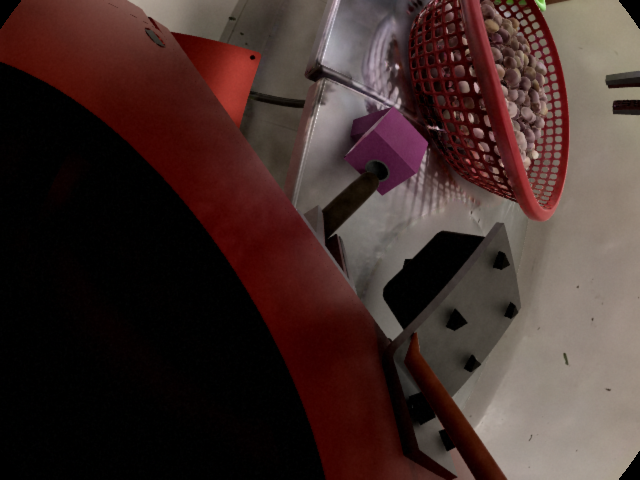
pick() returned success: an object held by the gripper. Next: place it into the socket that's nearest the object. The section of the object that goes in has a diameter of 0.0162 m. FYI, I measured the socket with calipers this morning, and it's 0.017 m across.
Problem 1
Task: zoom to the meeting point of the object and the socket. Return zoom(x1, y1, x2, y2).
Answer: zoom(320, 130, 420, 230)
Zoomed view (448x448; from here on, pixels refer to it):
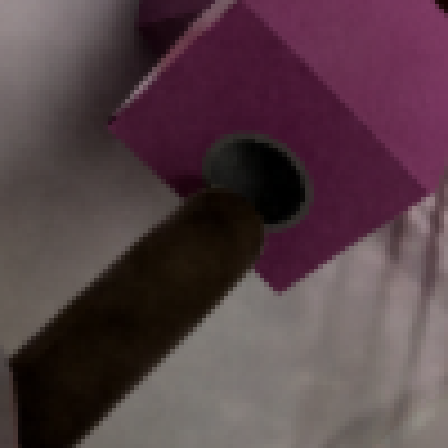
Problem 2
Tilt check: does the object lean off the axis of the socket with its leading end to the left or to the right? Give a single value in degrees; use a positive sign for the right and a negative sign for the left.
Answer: 10
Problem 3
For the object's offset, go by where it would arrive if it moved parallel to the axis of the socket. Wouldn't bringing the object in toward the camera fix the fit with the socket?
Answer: Yes
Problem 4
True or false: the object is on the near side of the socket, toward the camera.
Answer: False
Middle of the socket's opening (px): (256, 183)
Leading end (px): (231, 222)
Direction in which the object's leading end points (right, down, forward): [0.62, -0.62, 0.48]
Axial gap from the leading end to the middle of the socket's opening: 9.8 mm
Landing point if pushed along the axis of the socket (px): (250, 191)
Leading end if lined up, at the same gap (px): (237, 213)
